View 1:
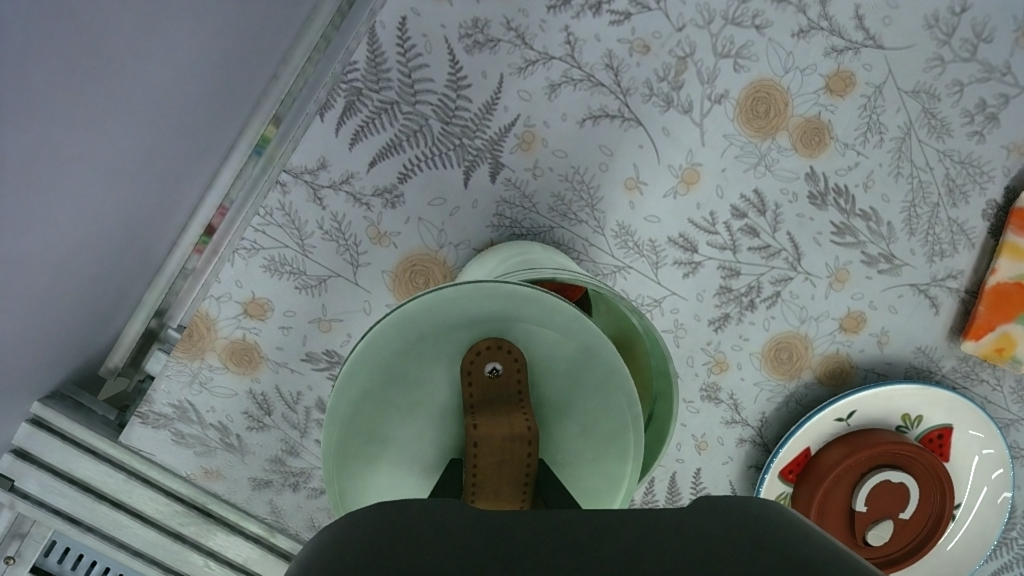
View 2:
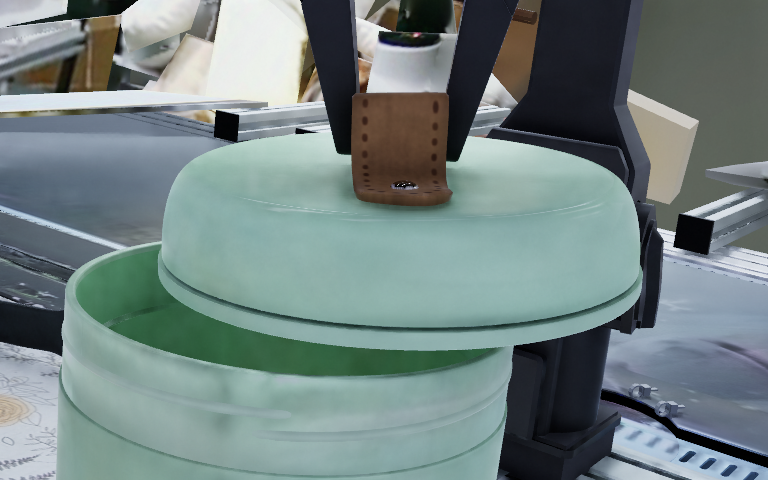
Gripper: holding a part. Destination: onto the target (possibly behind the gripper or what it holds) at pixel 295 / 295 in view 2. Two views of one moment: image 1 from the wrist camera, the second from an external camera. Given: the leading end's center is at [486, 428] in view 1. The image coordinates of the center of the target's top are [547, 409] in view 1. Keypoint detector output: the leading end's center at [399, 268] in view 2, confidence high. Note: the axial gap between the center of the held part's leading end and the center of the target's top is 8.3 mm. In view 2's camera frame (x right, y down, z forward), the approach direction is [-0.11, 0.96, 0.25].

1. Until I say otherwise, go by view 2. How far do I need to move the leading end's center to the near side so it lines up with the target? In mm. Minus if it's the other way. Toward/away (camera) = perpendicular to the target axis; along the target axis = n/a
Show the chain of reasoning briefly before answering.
View 2: leading end at [399, 268], target at [295, 295]
View 1: leading end at [486, 428], target at [547, 409]
Let g be the gap along the axis, d the offset away from view 2's camera, and s the offset to the right in view 2
s ≈ 23.8 mm
In view 2 it looks 8.6 mm out along the axis: 0.95 g + 0.3 d - 0.01 s = 8.6
In view 1 it looks 0.7 mm out along the axis: 0.44 g + 0.86 d - 0.25 s = 0.7
Solving: g = 8.2 mm, d = 3.5 mm
Answer: 3.5
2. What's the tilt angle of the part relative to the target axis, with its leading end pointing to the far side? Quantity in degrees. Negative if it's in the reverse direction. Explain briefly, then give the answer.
Leading end at [399, 268]
30 mm back along its center line: [403, 143]
If it were straight, that would be at [413, 143]
The difference has a component of 0.3 px to the near side
At about 0.75 px/mm, that's 0.3 / 0.75 = 0.4 mm
Its tail end leans asin(0.4 / 30) = 1° that way, so its leading end points to the far side
Answer: 1
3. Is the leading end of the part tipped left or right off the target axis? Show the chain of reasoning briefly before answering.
Leading end at [399, 268]
30 mm back along its center line: [403, 143]
If it were straight, that would be at [413, 143]
The difference has a component of 10.1 px left
At about 4.34 px/mm, that's 10.1 / 4.34 = 2.3 mm
Its tail end leans asin(2.3 / 30) = 4° that way, so its leading end points right
Answer: Right
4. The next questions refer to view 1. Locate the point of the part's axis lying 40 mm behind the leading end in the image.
[495, 494]
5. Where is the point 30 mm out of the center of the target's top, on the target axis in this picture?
[558, 449]
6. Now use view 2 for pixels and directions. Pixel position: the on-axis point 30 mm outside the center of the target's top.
[306, 170]
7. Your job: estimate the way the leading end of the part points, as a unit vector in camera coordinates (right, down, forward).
[-0.03, 0.97, 0.26]
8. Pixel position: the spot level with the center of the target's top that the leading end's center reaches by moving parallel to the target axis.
[395, 301]
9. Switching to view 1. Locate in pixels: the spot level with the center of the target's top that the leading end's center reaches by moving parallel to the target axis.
[486, 417]
